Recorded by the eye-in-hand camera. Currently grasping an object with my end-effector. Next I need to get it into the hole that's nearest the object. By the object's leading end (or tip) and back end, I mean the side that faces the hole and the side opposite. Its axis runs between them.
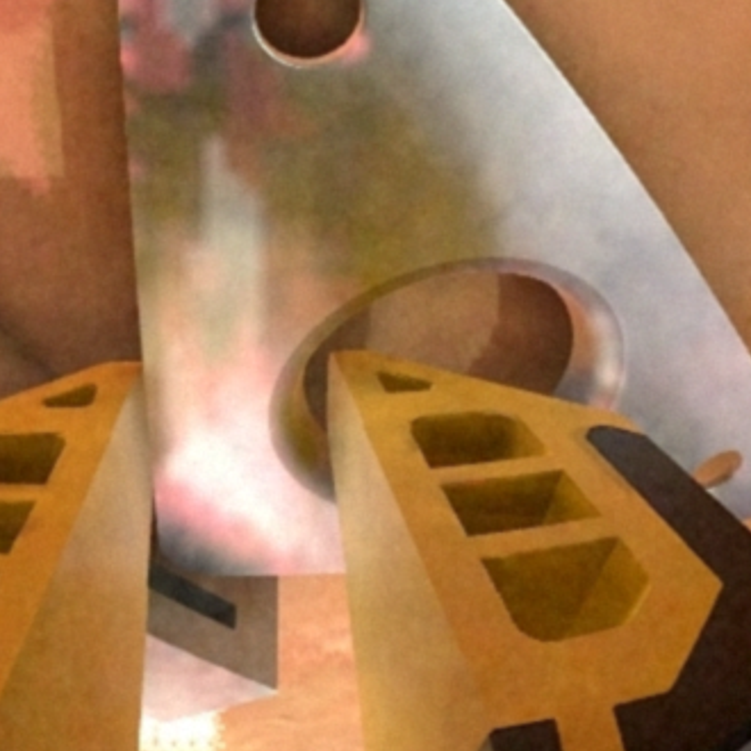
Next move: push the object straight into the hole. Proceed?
Not yet. Tilt the object's back end 4° down in the image, pivoting on its leading end. Shift the object 6 mm towards the camera. Then push it straight in.
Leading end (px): (179, 562)
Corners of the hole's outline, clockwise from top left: (56, 505), (236, 605), (235, 631), (49, 533)
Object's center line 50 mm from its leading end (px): (468, 392)
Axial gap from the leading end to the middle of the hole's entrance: 1 mm
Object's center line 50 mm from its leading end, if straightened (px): (480, 415)
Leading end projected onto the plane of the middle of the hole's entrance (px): (174, 564)
